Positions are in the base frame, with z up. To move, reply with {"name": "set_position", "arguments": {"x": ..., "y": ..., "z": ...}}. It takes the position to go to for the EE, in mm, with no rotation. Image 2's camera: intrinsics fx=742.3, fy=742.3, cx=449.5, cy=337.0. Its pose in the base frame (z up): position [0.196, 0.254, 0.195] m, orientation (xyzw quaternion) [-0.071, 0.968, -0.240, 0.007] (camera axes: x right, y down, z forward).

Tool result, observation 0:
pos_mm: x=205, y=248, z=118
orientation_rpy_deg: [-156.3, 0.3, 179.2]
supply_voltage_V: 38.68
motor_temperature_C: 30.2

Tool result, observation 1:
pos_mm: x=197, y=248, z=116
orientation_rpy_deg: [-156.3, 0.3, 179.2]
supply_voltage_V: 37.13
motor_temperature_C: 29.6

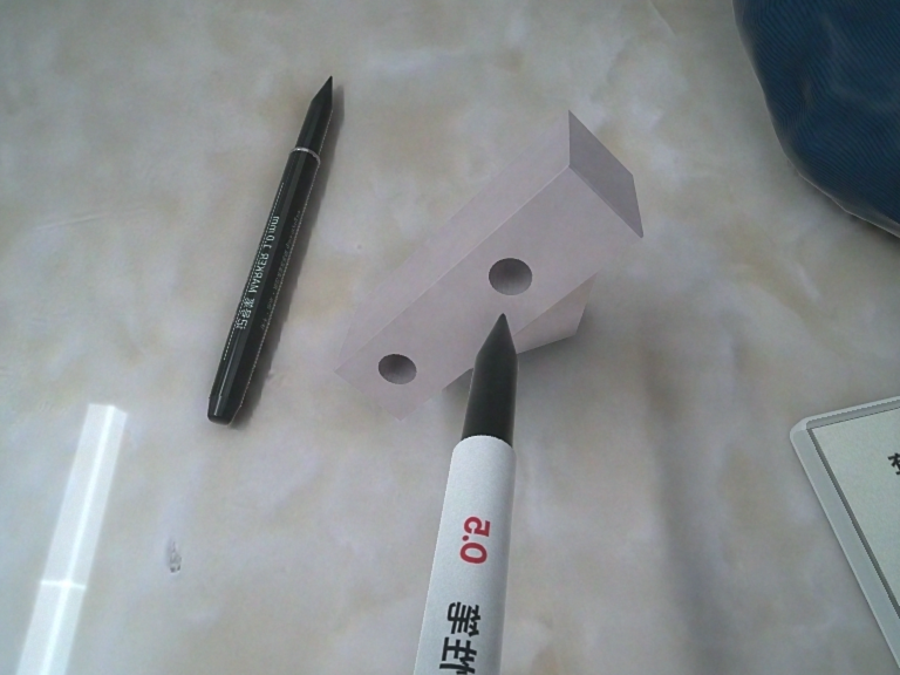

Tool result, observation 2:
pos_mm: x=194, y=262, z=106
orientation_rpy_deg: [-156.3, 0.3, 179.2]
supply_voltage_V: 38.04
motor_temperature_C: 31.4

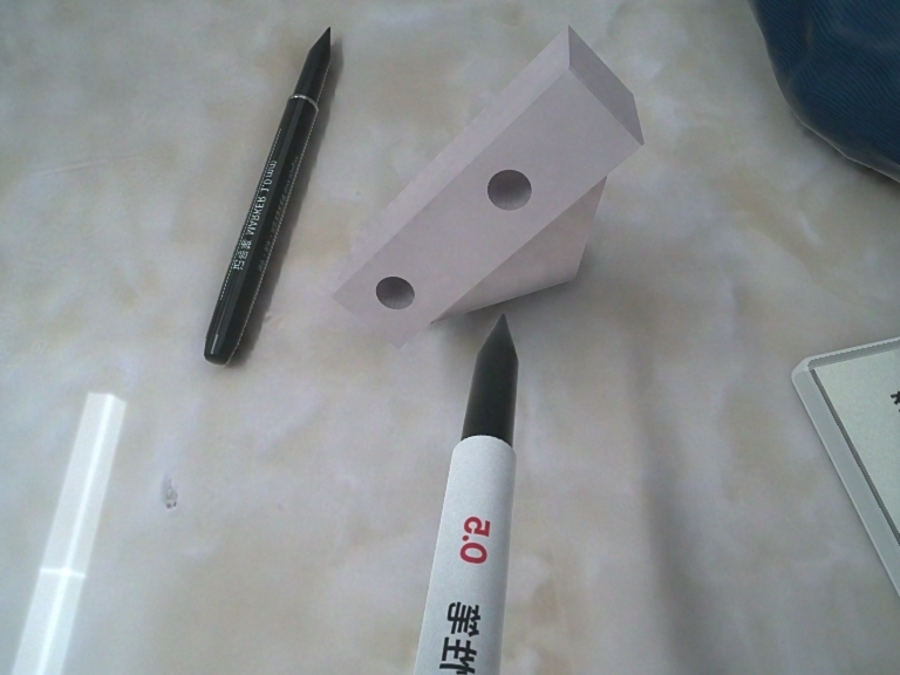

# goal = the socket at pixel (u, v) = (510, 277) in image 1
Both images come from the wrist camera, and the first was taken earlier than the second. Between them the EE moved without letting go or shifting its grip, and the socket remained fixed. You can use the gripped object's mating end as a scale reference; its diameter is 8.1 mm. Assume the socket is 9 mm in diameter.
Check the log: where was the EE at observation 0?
x=205, y=248, z=118

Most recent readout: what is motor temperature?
31.4 C
